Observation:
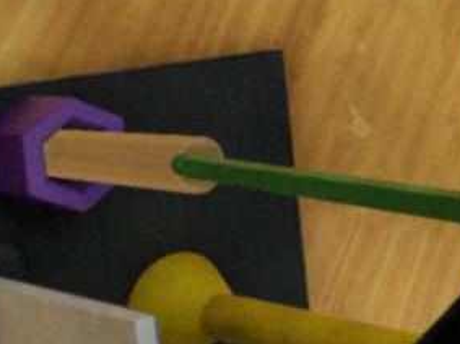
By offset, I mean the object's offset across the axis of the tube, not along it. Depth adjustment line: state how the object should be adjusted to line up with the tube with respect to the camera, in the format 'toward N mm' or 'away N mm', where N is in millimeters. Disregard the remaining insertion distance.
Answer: away 10 mm
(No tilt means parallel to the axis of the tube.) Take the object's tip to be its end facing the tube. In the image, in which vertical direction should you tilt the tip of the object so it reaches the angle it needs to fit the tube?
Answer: Down
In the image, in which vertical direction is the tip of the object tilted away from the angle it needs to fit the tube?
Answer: Up
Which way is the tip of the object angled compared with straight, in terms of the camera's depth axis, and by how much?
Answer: Away from the camera, 3°
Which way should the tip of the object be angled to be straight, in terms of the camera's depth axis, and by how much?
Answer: Toward the camera, 3°
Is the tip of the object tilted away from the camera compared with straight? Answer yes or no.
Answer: yes
